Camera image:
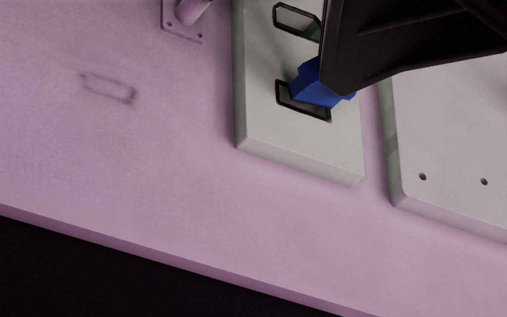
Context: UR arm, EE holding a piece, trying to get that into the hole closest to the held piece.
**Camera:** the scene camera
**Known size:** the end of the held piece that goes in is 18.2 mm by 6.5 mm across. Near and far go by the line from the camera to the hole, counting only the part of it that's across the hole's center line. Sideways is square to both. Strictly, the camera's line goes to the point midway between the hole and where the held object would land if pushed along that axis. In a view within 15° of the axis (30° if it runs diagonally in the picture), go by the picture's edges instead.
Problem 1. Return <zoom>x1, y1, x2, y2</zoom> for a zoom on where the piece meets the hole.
<zoom>260, 60, 370, 170</zoom>
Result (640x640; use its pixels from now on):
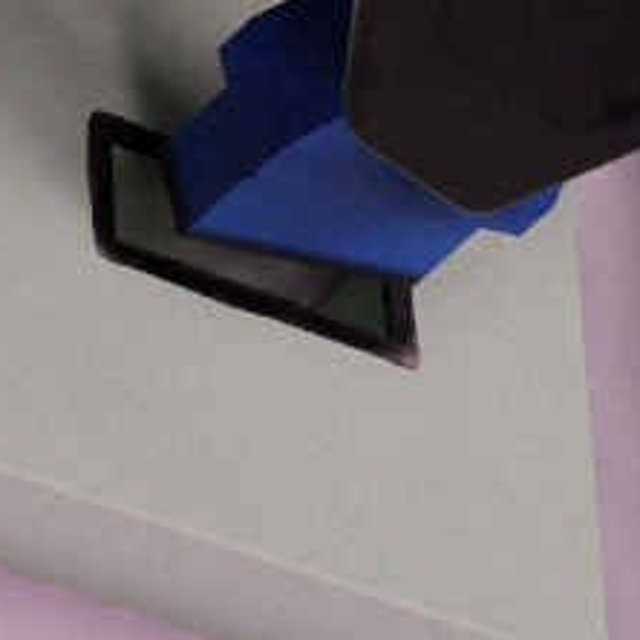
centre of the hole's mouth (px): [252, 237]
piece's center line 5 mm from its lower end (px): [334, 175]
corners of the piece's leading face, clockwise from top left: [157, 148], [392, 199], [414, 287], [178, 237]
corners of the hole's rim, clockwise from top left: [109, 132], [386, 232], [394, 342], [114, 243]
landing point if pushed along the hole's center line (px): [259, 245]
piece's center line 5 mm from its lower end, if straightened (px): [330, 173]

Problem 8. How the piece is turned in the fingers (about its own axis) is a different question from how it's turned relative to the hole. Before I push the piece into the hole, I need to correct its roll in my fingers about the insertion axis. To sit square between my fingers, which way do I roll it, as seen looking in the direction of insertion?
Clockwise

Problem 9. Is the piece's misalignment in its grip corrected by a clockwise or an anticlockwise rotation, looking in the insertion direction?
Clockwise

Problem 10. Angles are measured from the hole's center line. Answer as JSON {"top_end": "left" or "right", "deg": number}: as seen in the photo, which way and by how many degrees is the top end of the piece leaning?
{"top_end": "right", "deg": 3}

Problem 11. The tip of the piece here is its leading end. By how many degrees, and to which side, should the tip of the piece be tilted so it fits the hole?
3° to the right

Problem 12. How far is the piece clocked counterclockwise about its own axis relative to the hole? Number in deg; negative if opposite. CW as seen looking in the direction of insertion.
11

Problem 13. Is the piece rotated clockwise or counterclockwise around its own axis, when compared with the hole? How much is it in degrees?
11° counterclockwise
